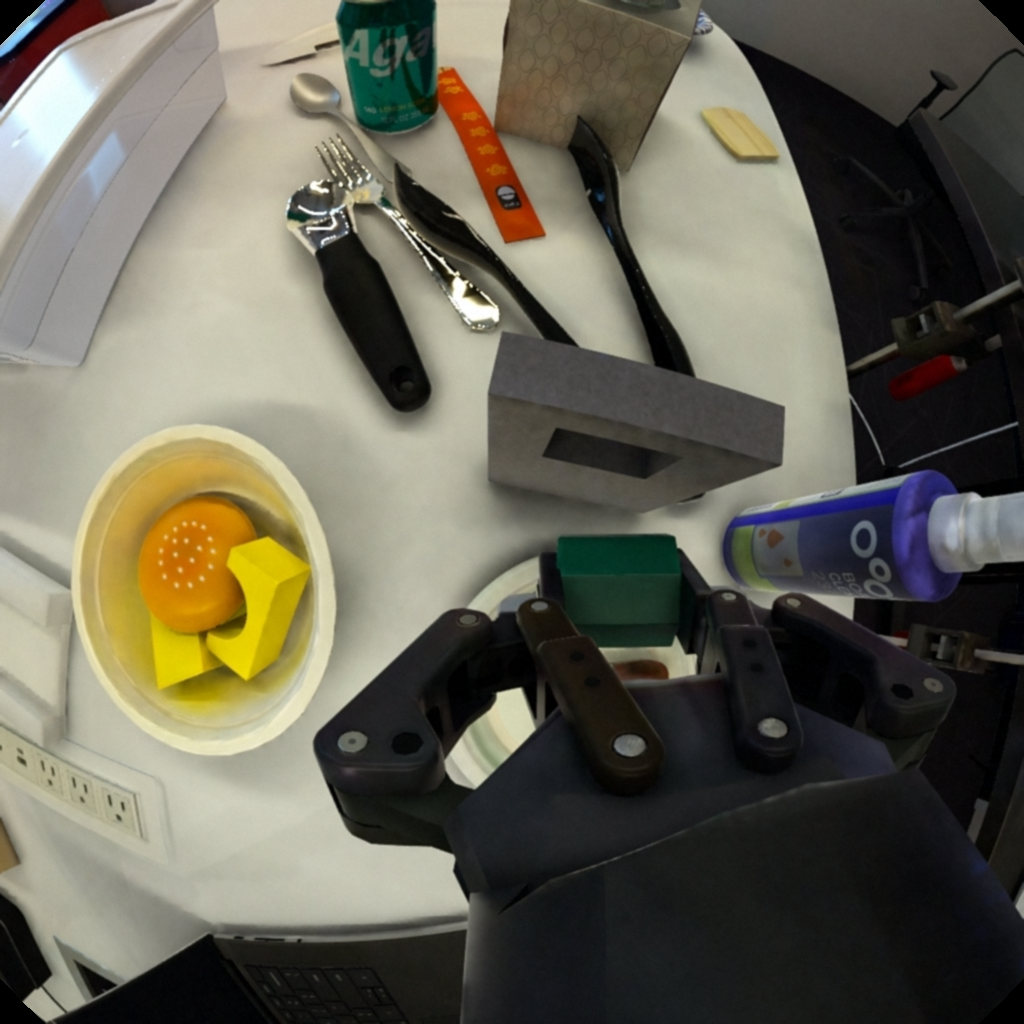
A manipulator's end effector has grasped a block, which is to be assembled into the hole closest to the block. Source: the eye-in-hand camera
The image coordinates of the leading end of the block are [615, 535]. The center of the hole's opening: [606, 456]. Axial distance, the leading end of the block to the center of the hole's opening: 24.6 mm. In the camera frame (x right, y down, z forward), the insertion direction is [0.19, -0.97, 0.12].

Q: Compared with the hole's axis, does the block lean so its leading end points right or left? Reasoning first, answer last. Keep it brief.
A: Leading end at [615, 535]
30 mm back along its center line: [614, 619]
If it were straight, that would be at [599, 620]
The difference has a component of 15.2 px right
At about 2.83 px/mm, that's 15.2 / 2.83 = 5.4 mm
Its tail end leans asin(5.4 / 30) = 10° that way, so its leading end points left
=> left

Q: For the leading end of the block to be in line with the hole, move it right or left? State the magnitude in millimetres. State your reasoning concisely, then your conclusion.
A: Leading end at [615, 535], hole at [606, 456]
Gap along the axis ≈ 24.6 mm
Pushed straight in, it lands at [626, 467]
Its miss has a component of 21.6 px right
Scale that way ≈ 2.87 px/mm
Offset = 21.6 / 2.87 = 7.5 mm
=> left, 7.5 mm

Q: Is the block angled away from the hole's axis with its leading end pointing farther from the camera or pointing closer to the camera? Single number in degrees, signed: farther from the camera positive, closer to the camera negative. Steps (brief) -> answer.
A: If it were straight, the block would be seen about 84° from end-on
It's seen about 93° from end-on
Its tail end leans 93 - 84 = 9° farther from the camera, so its leading end points closer to the camera
=> -9

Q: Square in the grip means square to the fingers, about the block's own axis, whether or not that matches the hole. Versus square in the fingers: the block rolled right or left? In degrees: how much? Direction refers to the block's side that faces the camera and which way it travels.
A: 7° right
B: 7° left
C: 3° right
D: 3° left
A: B

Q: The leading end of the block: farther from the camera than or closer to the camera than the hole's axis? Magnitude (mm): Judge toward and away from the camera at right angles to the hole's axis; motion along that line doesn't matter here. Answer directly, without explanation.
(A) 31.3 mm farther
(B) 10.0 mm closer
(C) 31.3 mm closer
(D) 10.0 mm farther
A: D

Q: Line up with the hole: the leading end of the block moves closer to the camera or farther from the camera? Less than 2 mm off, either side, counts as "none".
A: closer

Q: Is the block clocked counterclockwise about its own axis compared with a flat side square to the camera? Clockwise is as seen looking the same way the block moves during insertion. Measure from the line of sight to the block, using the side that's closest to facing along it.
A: no

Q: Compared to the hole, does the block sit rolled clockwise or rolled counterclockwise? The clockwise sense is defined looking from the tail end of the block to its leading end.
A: counterclockwise
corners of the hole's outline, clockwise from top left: [556, 427], [684, 457], [644, 479], [541, 456]
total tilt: 14°
